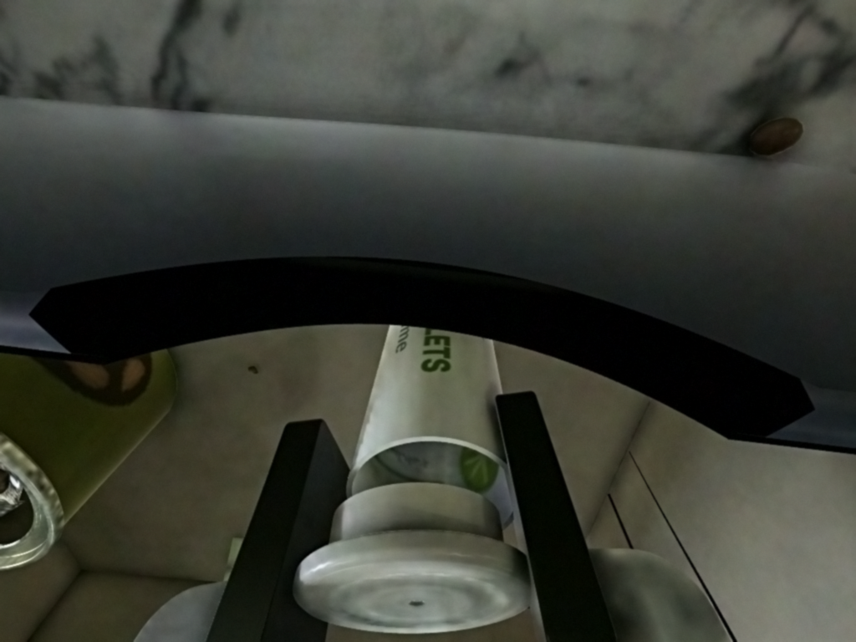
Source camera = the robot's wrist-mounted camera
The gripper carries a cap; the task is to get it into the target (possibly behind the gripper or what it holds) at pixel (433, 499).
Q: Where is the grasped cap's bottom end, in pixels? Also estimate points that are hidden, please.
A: (417, 524)
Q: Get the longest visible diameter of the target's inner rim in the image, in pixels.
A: 164 px
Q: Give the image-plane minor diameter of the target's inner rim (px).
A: 105 px
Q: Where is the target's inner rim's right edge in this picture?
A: (515, 504)
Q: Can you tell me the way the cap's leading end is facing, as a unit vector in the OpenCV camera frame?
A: [-0.02, -0.64, 0.77]
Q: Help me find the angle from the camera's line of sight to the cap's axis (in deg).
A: 67°
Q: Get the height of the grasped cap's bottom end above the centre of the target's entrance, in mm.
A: 3.4 mm
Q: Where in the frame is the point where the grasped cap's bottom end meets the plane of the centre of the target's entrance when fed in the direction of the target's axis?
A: (418, 505)
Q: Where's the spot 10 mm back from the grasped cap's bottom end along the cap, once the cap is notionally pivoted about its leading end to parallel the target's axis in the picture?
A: (412, 590)
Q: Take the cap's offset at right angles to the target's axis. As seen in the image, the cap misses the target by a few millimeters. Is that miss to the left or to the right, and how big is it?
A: To the left, 2.4 mm
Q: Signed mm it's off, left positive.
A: 2.4 mm
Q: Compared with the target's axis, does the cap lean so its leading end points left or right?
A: left
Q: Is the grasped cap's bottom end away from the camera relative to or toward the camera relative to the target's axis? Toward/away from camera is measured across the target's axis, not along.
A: away
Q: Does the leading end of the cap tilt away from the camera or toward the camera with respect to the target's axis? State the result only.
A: toward
